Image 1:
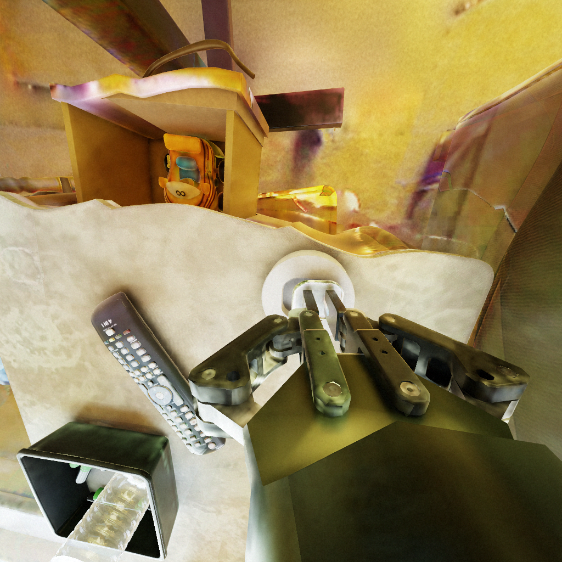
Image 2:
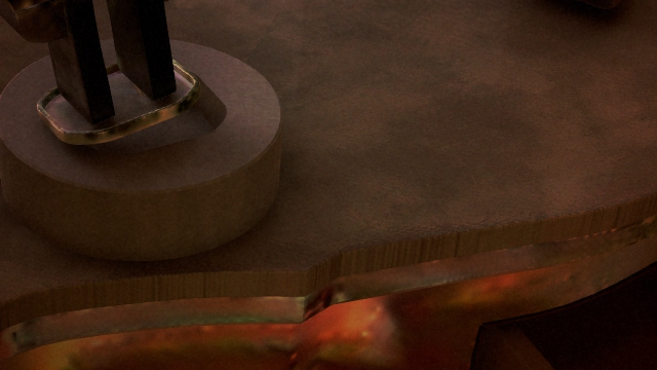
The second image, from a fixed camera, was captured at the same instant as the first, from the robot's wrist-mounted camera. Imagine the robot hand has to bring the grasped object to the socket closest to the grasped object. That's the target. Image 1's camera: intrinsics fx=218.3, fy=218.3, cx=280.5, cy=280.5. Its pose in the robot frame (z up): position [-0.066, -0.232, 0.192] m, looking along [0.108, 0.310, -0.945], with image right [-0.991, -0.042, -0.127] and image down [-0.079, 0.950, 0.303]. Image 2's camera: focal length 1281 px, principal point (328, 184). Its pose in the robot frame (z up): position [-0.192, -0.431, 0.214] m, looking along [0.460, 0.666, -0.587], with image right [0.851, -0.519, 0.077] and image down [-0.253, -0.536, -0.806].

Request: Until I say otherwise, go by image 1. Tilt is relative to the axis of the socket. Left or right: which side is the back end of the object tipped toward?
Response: Right
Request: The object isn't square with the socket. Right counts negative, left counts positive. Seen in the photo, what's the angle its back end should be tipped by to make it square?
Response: 7°
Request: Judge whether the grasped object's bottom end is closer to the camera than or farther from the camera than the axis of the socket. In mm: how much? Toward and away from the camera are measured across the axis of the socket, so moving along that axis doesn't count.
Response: 2.8 mm closer
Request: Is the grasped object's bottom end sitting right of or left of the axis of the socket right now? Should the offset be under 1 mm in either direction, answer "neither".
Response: Right
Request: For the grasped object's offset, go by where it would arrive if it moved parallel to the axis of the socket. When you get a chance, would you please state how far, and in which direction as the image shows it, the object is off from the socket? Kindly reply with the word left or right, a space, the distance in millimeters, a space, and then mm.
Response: right 7.9 mm
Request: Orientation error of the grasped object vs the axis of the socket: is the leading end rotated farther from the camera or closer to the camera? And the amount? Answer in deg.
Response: 11° closer
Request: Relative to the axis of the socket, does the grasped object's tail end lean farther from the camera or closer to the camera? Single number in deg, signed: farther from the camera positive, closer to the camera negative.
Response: 11
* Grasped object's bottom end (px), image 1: (316, 299)
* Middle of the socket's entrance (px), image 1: (306, 300)
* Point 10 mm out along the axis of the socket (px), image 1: (306, 305)
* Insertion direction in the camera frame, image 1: [0.13, -0.30, 0.94]
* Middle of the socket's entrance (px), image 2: (141, 107)
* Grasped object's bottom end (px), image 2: (120, 104)
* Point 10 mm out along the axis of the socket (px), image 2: (141, 75)
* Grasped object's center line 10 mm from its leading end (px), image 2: (112, 70)
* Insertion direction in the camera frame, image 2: [-0.08, 0.81, 0.59]
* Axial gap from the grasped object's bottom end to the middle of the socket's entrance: 5.0 mm
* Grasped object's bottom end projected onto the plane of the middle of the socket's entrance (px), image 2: (120, 120)
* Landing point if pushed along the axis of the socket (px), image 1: (316, 297)
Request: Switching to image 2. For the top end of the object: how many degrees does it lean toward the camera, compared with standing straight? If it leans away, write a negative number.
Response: -6°
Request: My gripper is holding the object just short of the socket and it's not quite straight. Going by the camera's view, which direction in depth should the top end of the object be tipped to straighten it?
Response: Toward the camera
